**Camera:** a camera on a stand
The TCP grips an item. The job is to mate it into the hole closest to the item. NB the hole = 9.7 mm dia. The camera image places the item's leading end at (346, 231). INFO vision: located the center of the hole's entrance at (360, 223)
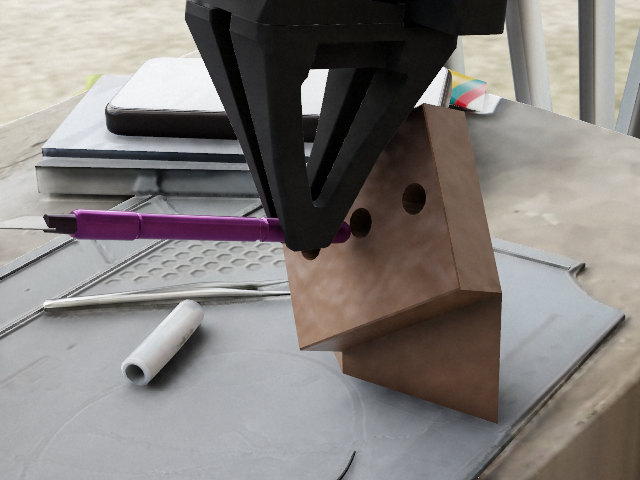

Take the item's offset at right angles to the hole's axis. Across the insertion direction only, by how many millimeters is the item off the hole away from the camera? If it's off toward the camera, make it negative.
+3.0 mm

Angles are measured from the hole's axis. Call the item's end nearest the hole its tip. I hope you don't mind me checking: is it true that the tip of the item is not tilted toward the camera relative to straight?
No

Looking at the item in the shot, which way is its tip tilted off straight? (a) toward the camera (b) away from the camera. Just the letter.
a

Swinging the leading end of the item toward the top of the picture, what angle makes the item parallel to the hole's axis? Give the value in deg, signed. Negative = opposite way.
-3.9

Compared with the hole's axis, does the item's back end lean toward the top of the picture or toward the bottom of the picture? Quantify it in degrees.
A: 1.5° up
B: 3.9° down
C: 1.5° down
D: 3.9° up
B

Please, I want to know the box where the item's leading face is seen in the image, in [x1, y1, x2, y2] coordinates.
[339, 220, 352, 243]

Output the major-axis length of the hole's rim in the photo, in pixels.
31

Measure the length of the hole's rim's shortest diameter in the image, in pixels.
22

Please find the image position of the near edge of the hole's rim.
(371, 224)

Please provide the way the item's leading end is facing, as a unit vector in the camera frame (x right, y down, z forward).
[0.82, 0.02, 0.57]

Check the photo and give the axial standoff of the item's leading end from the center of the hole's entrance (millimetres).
2.9

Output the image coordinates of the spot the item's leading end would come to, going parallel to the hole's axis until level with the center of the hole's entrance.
(352, 232)

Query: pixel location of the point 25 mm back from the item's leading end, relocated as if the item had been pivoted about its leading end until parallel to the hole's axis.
(288, 225)
